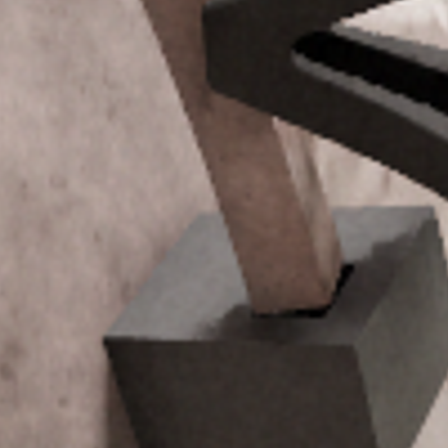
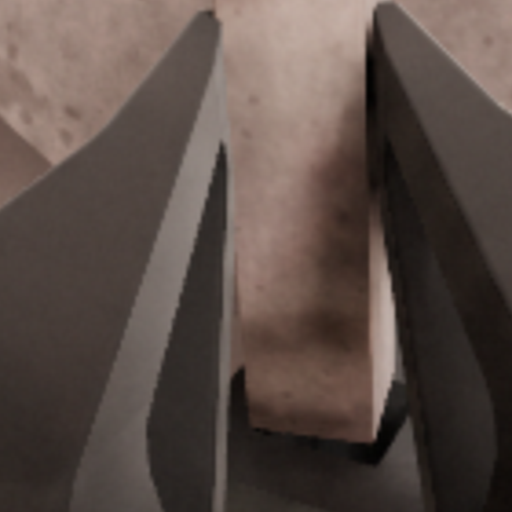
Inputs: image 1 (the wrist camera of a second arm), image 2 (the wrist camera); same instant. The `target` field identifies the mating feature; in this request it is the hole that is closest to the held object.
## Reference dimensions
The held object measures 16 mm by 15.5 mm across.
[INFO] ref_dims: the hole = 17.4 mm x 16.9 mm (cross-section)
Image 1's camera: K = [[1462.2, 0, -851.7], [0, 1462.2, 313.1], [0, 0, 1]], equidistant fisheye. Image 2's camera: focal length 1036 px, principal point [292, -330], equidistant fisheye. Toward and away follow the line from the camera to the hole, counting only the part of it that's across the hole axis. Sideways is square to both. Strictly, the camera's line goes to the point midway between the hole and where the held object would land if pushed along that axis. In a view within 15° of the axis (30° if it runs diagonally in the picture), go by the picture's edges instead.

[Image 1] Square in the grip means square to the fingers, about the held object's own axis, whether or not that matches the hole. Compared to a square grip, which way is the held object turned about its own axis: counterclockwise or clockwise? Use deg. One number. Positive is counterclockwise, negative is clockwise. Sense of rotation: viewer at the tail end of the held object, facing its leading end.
-15
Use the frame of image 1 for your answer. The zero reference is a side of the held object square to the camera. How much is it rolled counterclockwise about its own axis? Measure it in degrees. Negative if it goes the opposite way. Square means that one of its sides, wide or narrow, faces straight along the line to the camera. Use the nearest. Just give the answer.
-21
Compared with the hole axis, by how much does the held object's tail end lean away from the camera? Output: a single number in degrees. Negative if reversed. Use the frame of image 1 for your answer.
-1
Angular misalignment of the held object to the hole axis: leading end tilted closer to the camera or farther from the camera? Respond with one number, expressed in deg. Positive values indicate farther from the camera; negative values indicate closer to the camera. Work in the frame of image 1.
1
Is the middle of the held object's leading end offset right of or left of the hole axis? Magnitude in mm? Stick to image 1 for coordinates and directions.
0.4 mm left
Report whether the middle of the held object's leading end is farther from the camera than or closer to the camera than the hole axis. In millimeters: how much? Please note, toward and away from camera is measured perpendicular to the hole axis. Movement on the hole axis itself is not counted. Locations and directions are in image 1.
2.1 mm closer
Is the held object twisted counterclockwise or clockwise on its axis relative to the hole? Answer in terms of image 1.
counterclockwise
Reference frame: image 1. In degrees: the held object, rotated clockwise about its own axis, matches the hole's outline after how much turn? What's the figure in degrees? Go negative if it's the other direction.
12
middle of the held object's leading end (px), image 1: [300, 286]
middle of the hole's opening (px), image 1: [303, 289]
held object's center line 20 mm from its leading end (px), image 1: [270, 190]
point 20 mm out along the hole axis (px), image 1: [274, 192]
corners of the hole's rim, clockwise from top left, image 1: [283, 262], [357, 262], [324, 317], [247, 316]
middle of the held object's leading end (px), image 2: [324, 399]
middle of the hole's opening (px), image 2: [340, 410]
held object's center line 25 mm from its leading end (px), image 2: [317, 257]
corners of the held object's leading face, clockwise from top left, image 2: [280, 357], [394, 369], [373, 445], [249, 429]
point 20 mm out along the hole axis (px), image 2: [340, 300]
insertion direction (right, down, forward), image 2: [0.02, 1.00, 0.06]
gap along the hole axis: 1.9 mm
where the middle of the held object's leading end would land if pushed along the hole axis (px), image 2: [324, 409]
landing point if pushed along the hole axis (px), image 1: [303, 295]
